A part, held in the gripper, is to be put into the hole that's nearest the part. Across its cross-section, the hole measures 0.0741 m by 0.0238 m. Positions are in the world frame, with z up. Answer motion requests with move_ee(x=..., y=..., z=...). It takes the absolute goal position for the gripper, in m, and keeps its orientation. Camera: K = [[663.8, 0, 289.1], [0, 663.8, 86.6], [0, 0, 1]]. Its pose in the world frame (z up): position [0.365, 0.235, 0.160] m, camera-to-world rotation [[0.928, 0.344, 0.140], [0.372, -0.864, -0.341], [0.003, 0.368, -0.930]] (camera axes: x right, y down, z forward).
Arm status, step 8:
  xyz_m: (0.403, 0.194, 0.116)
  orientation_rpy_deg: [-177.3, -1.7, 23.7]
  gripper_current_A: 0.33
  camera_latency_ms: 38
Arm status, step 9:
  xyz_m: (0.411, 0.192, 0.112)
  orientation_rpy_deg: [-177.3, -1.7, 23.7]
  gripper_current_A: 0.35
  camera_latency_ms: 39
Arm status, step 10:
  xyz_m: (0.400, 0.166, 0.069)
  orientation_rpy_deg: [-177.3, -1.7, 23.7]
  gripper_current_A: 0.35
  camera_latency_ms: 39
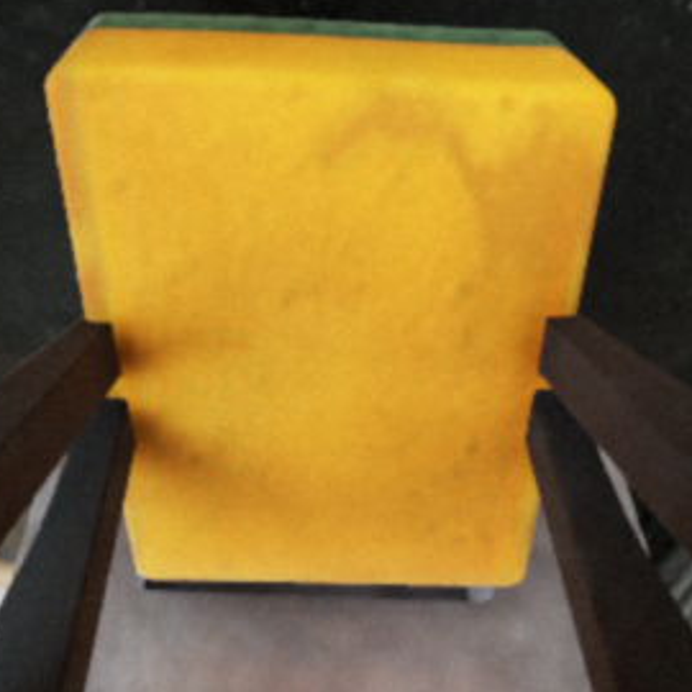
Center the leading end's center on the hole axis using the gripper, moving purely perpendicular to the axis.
move_ee(x=0.398, y=0.167, z=0.066)
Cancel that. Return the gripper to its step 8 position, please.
move_ee(x=0.403, y=0.194, z=0.116)
